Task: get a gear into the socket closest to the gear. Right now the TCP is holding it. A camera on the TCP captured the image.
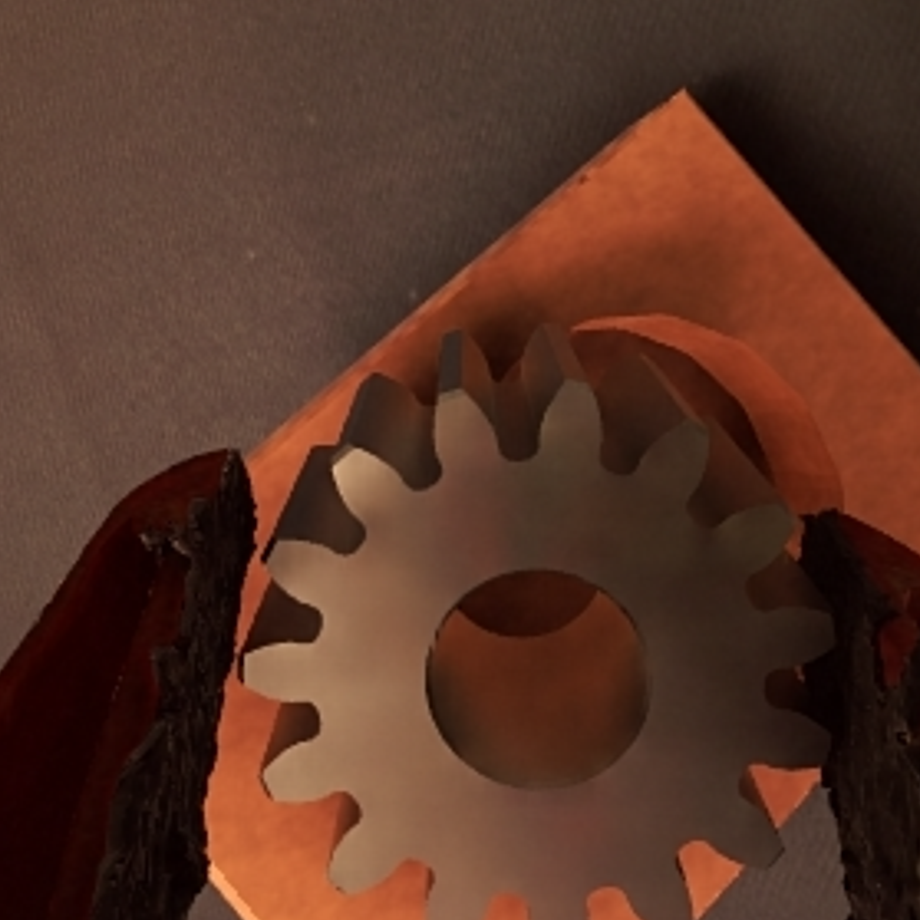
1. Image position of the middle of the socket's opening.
(653, 524)
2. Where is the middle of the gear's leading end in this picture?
(520, 553)
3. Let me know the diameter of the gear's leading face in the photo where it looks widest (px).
467 px
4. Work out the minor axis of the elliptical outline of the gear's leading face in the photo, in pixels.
455 px
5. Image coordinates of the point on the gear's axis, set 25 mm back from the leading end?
(538, 679)
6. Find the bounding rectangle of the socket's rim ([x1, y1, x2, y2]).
[446, 315, 844, 750]
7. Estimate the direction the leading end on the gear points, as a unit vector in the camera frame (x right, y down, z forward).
[0.04, -0.06, 1.00]
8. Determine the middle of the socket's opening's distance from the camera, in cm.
13.2 cm
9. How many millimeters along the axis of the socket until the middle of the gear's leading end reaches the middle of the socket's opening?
11.4 mm
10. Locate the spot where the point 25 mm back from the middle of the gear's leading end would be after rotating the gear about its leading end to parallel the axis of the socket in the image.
(615, 583)
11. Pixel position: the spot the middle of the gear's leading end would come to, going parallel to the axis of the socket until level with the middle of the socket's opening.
(489, 543)
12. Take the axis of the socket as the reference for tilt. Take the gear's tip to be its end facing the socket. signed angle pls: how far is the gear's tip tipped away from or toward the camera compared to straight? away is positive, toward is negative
+9°
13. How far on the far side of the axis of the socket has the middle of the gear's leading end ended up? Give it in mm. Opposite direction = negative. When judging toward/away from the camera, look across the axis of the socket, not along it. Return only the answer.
-16.5
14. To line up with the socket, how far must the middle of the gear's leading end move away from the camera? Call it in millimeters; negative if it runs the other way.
+16.5
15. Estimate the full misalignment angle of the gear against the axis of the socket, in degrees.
20 deg
